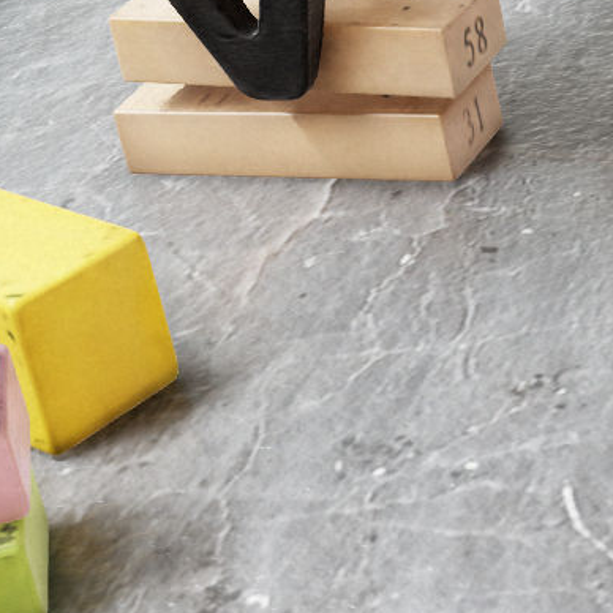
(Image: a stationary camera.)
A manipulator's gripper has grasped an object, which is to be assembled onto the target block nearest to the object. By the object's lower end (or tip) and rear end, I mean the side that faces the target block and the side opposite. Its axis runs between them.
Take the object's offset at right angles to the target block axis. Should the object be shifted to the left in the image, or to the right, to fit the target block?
It should be shifted to the left.
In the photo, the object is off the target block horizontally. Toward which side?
The right side
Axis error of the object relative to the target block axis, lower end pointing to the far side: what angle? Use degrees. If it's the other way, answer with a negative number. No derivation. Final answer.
1
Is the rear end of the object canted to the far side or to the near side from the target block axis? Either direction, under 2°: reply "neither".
neither
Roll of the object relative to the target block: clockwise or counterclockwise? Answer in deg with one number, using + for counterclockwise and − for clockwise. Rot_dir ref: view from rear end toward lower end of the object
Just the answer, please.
-1
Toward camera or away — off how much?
5.9 mm toward the camera.
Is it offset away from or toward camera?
Toward
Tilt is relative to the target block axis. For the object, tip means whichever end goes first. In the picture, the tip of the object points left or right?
left
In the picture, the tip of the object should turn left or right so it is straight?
right
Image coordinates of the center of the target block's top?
x=297, y=85
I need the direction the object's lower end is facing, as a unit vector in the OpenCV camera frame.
[0.19, 0.92, 0.36]
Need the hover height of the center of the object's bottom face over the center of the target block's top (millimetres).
6.3 mm
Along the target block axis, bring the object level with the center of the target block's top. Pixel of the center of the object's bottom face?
x=319, y=92
